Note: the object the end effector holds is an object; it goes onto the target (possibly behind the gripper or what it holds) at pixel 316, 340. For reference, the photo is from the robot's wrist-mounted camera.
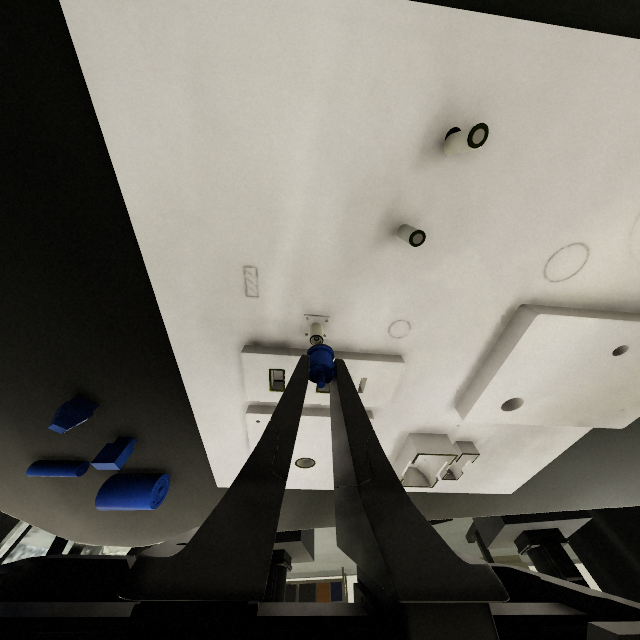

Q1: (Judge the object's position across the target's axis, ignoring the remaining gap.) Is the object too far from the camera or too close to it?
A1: Too close to the camera, by 3 mm.
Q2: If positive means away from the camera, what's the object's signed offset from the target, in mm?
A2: -3 mm
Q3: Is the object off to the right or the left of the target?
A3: It's off to the right.
